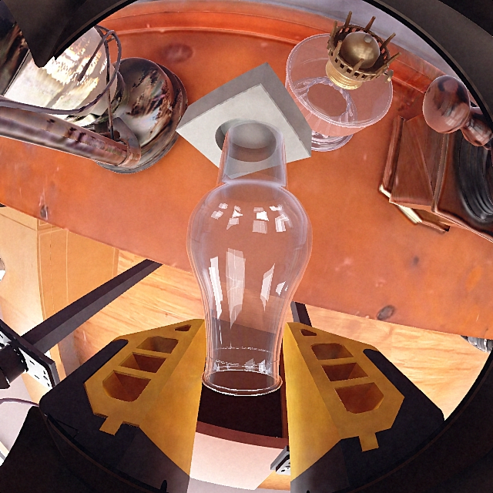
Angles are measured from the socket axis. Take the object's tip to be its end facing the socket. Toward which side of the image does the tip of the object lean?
Left

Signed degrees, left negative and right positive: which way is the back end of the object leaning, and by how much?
+8.4°

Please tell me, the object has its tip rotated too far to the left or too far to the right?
Too far to the left.

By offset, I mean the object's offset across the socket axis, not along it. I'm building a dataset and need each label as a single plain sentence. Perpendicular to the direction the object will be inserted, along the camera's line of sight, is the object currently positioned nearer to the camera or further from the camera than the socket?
It is positioned nearer to the camera.

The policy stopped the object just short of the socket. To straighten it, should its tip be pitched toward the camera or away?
Its tip should be pitched away from the camera.

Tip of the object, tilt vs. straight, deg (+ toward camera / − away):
7.5°

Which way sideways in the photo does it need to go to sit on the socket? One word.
left

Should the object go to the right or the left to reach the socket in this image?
The left
